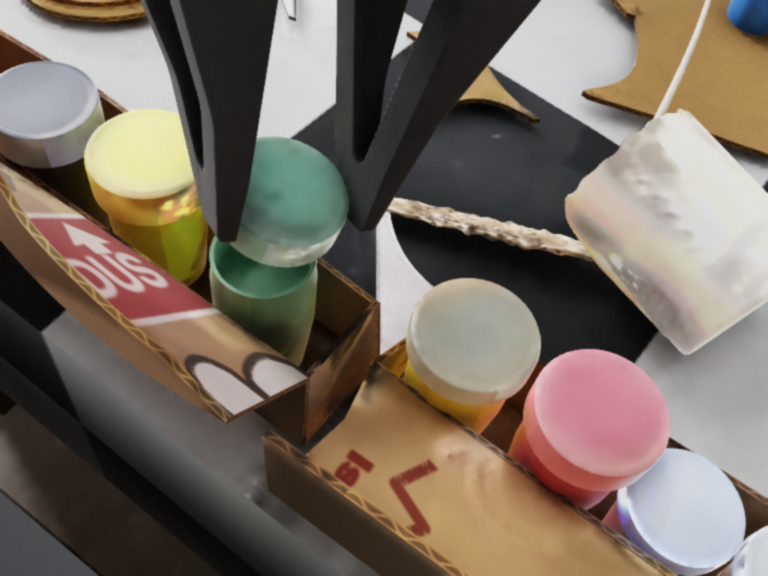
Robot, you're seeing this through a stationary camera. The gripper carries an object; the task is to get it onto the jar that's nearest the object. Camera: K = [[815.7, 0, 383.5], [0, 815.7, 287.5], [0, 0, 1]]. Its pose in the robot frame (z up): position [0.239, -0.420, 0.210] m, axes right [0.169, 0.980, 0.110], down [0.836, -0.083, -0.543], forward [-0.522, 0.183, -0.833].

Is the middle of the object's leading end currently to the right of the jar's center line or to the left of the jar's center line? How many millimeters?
right, 3 mm
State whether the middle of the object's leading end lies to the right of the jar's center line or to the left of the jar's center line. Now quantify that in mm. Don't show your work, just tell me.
right, 3 mm
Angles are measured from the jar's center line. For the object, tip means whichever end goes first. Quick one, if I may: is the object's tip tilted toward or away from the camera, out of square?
Away
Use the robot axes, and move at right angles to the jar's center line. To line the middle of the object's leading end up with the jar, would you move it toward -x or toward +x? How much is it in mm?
+x, 7 mm
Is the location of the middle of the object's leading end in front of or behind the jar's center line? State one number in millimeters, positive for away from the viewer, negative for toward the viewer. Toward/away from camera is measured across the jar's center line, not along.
7
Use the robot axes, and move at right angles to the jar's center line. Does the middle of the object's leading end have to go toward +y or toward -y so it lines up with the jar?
-y
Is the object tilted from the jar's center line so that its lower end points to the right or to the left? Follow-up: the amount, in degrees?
left, 13°
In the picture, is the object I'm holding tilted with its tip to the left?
Yes
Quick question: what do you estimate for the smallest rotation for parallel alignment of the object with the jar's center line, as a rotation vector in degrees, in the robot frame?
[13, -5, 0]
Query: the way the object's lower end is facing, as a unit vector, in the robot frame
[-0.09, -0.22, -0.97]
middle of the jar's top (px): (263, 253)
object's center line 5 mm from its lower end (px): (281, 199)
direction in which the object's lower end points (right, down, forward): [-0.34, 0.47, 0.81]
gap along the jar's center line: 7 mm
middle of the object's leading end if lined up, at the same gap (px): (263, 234)
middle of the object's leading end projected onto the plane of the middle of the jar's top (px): (276, 230)
